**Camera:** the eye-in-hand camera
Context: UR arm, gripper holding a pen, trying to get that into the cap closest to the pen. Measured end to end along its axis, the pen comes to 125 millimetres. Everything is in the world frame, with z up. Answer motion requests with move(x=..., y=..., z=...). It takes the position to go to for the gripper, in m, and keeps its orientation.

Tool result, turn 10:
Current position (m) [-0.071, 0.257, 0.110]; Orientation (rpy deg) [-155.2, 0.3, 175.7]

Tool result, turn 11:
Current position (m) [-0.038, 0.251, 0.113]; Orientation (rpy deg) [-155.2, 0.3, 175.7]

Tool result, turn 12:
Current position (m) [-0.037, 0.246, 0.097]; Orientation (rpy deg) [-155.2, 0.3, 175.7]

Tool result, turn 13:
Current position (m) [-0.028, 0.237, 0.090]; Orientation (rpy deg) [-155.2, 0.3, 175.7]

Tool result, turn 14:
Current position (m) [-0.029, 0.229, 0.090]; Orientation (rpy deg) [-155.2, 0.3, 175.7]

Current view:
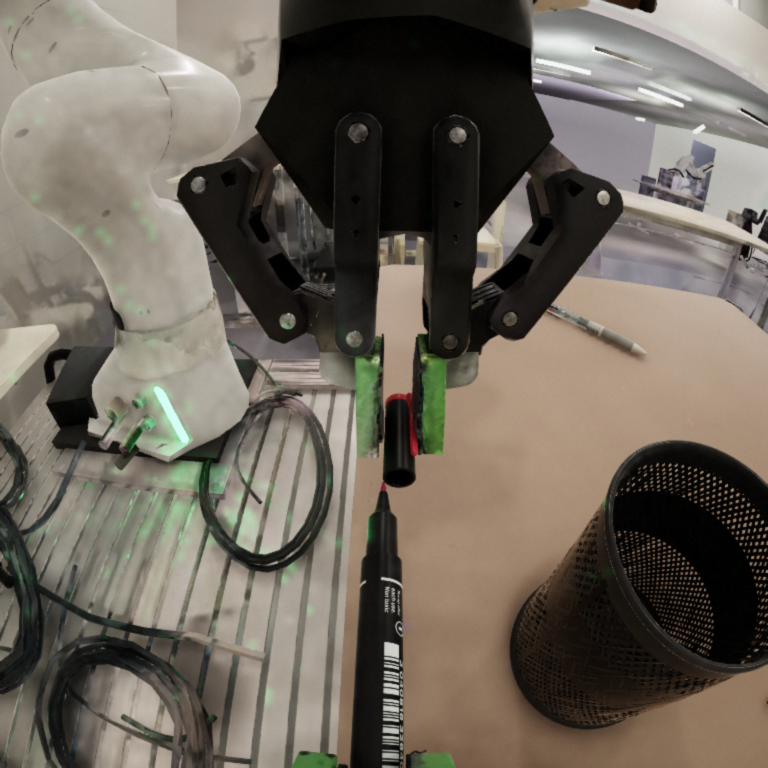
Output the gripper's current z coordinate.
0.090
